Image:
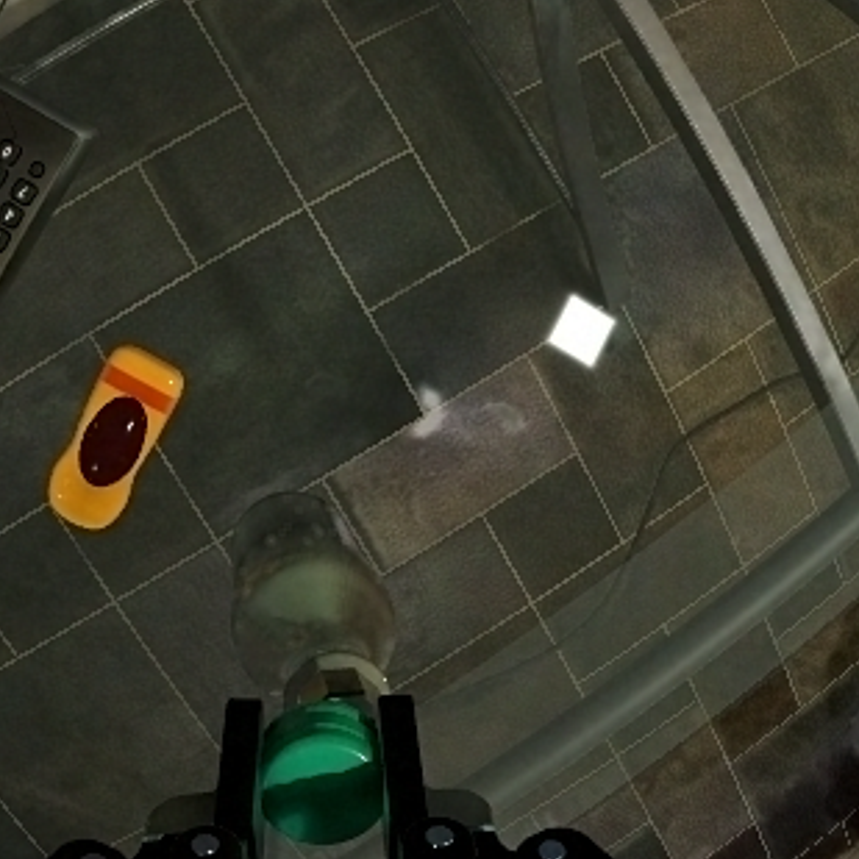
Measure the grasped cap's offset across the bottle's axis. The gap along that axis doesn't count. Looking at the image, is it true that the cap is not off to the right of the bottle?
Yes
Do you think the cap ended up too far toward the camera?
Yes
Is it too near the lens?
Yes
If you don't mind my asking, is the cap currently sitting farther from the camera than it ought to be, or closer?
closer
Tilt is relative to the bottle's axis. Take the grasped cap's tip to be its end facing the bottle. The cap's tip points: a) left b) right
b
